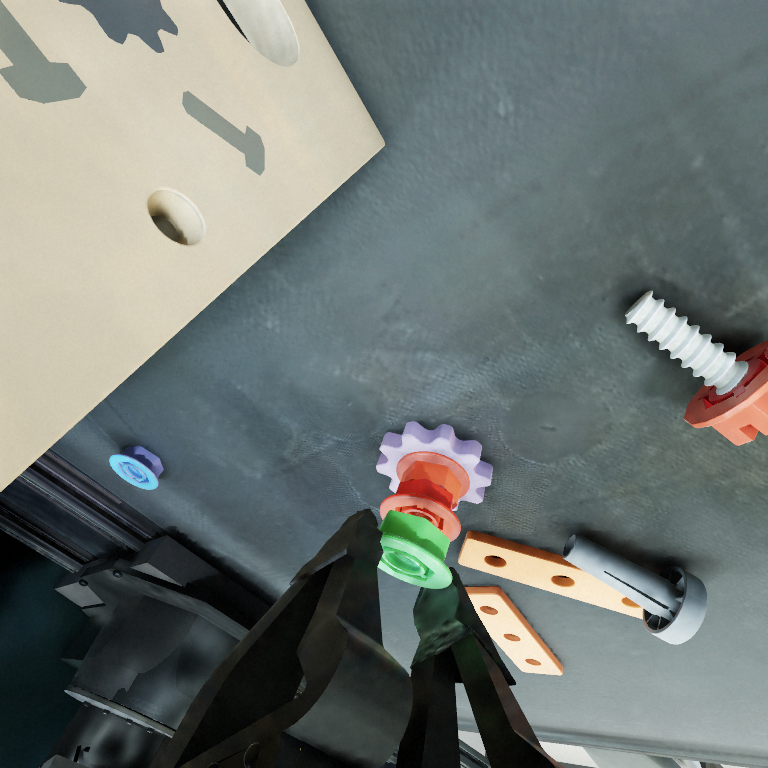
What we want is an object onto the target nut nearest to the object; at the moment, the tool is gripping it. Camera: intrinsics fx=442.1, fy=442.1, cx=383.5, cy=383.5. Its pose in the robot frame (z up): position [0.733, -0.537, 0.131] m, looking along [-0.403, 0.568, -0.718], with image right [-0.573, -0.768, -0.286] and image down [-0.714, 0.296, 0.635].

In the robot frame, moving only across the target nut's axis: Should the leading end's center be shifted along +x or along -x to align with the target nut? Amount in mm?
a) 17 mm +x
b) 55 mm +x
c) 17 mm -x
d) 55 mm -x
c
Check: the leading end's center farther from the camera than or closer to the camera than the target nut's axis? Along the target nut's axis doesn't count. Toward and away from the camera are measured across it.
closer
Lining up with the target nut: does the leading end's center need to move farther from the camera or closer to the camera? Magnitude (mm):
farther, 22 mm
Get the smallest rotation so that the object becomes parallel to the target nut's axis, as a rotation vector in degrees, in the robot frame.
[9, 1, 0]
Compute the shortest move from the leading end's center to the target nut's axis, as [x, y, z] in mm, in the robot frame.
[-16.6, 14.2, 0.0]
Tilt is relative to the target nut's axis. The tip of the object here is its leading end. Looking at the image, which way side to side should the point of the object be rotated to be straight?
Left
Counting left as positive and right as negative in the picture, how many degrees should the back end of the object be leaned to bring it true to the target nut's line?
-5.7°
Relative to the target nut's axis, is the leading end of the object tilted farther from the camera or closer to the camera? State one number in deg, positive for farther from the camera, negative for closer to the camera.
-7.1
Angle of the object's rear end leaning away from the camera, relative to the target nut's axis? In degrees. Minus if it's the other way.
7.1
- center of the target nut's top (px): [418, 522]
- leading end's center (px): [415, 530]
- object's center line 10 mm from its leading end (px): [405, 556]
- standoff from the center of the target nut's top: 17 mm
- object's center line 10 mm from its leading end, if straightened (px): [408, 556]
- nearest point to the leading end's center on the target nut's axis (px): [408, 559]
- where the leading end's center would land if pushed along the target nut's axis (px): [425, 492]
